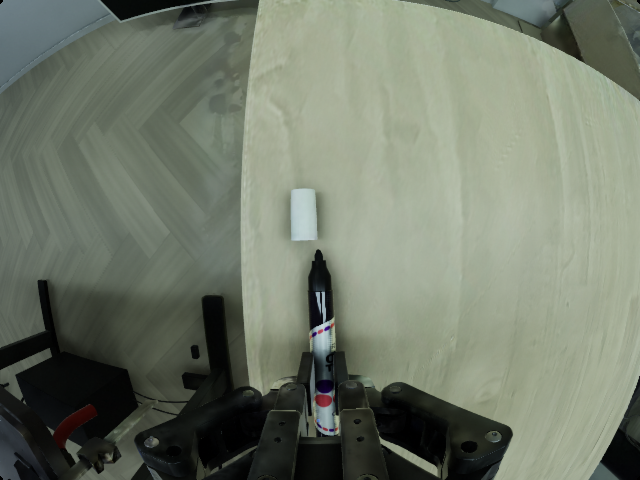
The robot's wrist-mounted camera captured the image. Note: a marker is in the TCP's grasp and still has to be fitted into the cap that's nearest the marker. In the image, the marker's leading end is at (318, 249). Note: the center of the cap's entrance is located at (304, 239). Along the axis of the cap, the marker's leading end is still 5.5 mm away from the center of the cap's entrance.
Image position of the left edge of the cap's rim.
(291, 240)

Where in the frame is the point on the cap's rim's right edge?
(317, 239)

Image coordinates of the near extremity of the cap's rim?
(304, 240)

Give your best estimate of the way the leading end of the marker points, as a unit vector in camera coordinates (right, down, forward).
[-0.05, -1.00, 0.07]

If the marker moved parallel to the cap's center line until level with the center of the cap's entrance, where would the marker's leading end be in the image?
(318, 239)

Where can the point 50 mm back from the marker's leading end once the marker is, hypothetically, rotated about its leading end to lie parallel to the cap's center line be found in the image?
(320, 333)

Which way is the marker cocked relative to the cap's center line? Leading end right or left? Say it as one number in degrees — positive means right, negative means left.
-1

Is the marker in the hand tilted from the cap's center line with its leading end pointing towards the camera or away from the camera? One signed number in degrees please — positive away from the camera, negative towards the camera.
5

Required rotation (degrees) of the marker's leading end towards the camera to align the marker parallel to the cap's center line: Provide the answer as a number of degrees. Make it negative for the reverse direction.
5

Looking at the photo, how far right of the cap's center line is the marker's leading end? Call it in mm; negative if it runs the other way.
7.6

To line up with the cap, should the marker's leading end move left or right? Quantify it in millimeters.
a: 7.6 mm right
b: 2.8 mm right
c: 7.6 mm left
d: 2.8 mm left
c
